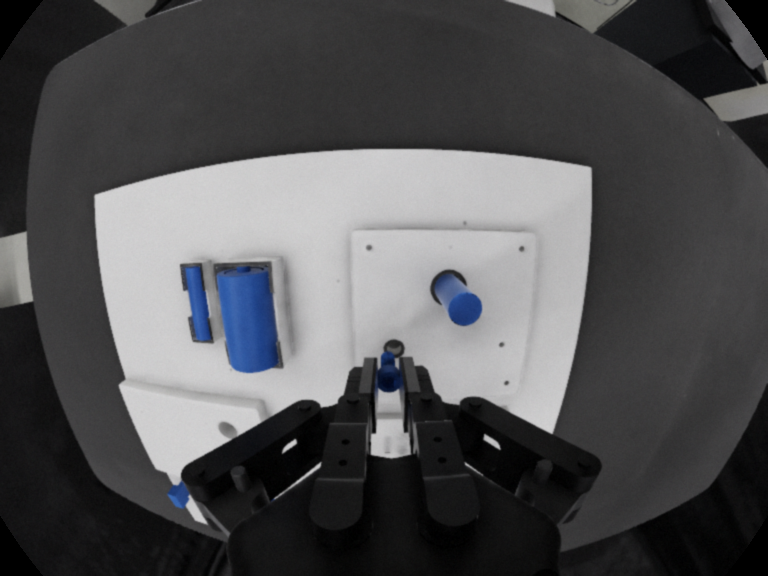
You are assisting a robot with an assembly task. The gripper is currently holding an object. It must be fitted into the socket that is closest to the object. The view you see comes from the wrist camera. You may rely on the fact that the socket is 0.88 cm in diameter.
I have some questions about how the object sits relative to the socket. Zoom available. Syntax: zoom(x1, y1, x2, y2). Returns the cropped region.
zoom(340, 310, 440, 410)
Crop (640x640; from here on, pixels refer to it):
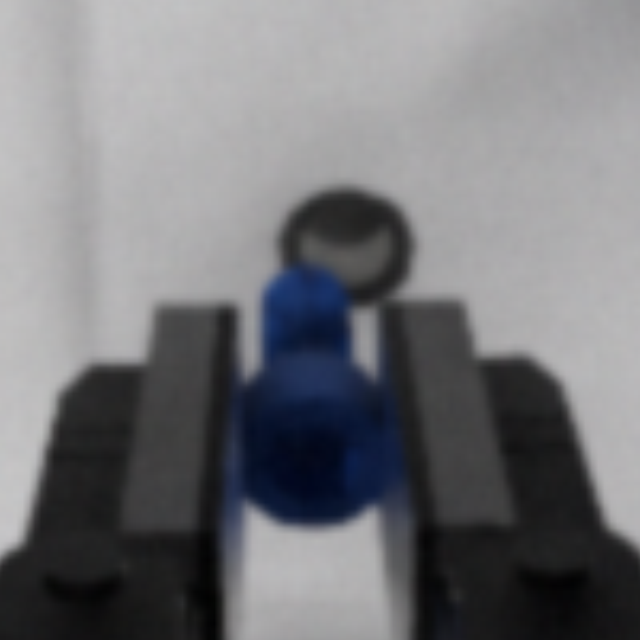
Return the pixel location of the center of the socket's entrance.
(346, 249)
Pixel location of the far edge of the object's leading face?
(306, 343)
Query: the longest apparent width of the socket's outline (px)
93 px
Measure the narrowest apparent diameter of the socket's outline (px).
82 px
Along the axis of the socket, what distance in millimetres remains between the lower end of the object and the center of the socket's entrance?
7.4 mm
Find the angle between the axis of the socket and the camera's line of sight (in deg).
24.9 deg
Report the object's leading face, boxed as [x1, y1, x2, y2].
[261, 264, 349, 342]
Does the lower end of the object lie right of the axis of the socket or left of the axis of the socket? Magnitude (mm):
Left, 4.0 mm
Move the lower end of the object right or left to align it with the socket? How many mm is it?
Right, 4.0 mm
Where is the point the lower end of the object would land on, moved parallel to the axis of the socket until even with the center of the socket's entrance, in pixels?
(305, 269)
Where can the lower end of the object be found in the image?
(305, 304)
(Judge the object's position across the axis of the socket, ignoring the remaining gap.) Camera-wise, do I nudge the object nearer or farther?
nearer
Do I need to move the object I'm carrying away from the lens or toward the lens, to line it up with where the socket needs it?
I need to move it toward the lens.
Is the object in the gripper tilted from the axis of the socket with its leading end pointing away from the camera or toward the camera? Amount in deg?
Toward, 0.6 deg
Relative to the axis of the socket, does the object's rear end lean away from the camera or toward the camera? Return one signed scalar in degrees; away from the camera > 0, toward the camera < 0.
0.6
